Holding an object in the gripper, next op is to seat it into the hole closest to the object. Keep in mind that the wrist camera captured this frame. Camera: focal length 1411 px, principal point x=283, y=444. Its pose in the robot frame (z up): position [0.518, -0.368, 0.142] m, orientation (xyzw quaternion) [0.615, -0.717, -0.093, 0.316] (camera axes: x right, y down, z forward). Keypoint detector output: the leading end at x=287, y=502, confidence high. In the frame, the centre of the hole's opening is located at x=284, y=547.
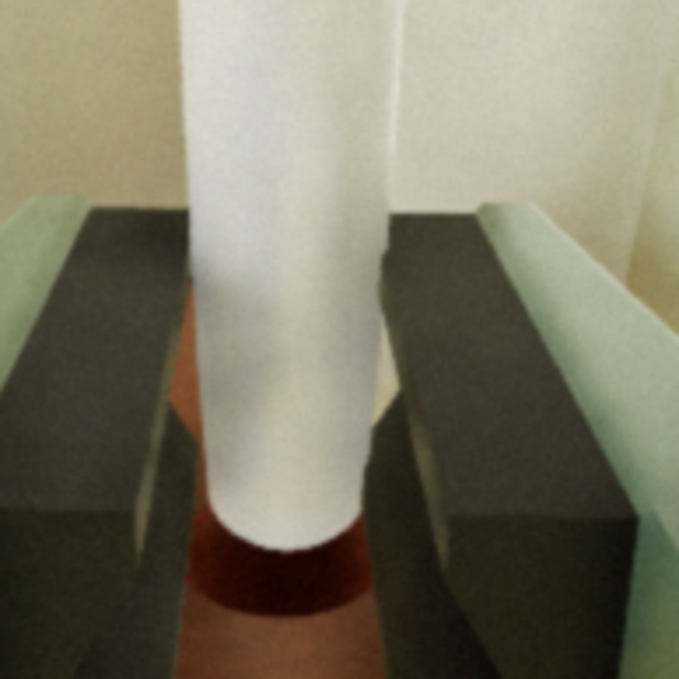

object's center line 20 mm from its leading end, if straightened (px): x=292, y=270
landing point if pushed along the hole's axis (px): x=286, y=548
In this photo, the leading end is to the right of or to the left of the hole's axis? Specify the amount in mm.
right, 0.2 mm
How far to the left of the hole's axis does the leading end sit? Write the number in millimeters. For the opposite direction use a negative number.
-0.2
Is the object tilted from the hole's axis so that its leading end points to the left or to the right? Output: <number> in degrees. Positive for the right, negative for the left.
1
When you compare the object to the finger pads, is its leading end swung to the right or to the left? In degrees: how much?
right, 1 deg
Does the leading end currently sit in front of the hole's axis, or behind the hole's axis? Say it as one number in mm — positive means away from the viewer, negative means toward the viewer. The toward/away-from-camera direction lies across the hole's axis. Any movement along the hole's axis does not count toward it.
-0.2
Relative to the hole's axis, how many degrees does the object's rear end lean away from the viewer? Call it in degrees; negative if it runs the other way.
-11
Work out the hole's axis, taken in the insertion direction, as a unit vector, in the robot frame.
[-1.00, 0.06, 0.00]
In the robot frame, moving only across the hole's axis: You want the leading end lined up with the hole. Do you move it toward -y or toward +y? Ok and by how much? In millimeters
+y, 0.1 mm
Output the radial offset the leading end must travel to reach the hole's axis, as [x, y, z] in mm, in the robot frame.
[0.0, 0.1, -0.2]
